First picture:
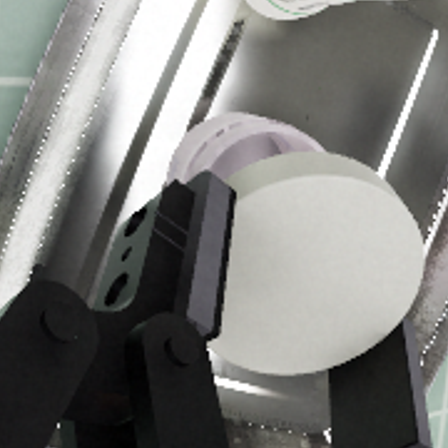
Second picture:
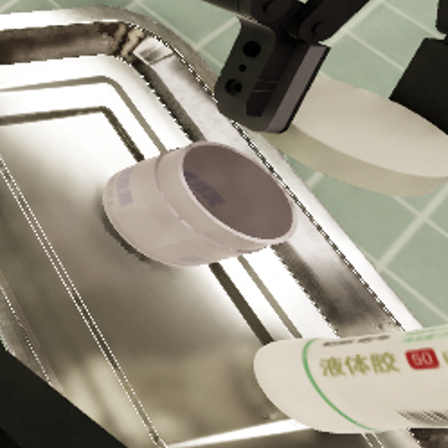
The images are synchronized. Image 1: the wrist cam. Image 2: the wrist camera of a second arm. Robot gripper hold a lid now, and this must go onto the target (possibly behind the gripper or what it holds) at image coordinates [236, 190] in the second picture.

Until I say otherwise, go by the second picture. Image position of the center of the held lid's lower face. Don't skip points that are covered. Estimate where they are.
(333, 140)
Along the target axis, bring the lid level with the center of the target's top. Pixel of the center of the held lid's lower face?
(235, 174)
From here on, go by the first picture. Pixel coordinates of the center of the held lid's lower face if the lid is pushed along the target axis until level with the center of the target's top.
(246, 218)
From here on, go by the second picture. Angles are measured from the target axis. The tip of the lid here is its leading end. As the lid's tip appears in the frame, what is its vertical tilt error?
Tip tilted down
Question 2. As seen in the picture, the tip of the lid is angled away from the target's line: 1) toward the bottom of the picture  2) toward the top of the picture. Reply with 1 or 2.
1
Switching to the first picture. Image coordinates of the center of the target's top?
(269, 204)
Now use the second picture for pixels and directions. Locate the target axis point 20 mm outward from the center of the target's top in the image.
(284, 174)
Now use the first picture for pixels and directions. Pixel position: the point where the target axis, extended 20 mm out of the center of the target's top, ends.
(295, 220)
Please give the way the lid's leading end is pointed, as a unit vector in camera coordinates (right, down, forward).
[-0.21, -0.37, 0.90]
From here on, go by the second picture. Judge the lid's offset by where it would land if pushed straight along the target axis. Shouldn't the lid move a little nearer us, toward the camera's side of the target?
Yes
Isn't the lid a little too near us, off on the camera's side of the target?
No
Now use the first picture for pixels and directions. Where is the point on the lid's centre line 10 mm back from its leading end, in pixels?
(307, 283)
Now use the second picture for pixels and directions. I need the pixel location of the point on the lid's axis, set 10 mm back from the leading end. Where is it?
(354, 122)
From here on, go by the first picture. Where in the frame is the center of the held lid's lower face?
(297, 257)
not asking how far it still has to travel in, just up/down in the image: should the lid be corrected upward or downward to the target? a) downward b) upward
b
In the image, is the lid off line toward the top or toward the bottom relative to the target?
Toward the bottom
